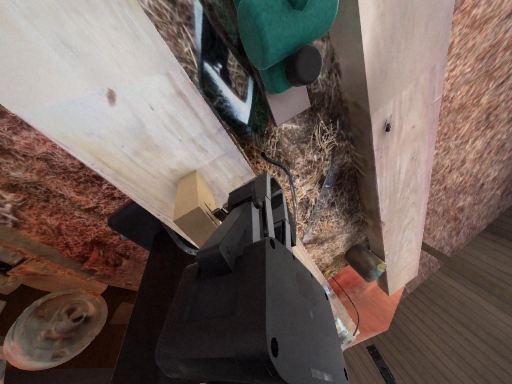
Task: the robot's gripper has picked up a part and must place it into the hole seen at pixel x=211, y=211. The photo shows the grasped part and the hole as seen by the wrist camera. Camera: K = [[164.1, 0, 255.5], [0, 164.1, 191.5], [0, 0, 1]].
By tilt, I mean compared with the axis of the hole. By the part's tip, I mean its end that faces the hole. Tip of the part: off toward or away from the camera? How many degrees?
Away, 21.4°
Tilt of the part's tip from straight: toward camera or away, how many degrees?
Away, 21.4°
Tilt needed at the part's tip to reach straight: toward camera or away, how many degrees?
Toward, 21.4°
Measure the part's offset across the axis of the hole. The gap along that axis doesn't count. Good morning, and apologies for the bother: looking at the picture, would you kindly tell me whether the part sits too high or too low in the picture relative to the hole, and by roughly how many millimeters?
Too low, by 12 mm
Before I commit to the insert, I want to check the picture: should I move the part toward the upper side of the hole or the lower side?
Move it toward the upper side in the picture.
